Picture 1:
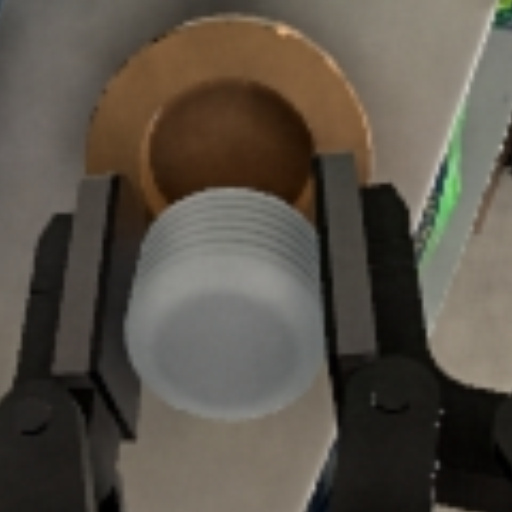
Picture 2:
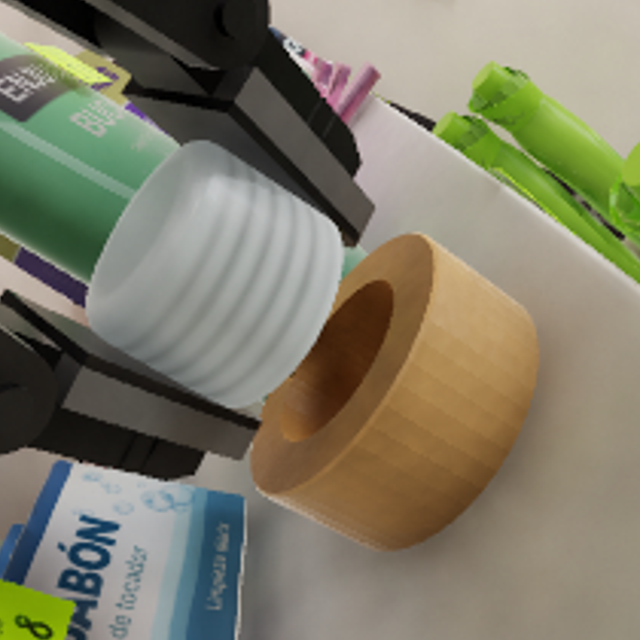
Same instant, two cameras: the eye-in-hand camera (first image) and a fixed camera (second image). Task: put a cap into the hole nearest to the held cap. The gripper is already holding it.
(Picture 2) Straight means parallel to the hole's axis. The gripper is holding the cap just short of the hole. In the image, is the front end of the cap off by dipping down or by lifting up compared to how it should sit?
up

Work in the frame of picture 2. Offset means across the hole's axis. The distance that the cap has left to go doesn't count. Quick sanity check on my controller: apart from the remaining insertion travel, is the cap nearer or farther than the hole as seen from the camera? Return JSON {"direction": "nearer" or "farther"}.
{"direction": "nearer"}

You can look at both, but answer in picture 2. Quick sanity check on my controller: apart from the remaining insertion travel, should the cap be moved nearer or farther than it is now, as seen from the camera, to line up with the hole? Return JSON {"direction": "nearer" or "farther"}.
{"direction": "farther"}

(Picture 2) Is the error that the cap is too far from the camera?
No

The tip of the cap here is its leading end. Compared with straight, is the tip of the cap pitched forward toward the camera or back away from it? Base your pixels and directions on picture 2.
The tip is pitched back away from the camera.

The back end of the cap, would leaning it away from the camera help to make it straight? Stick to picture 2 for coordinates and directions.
Yes
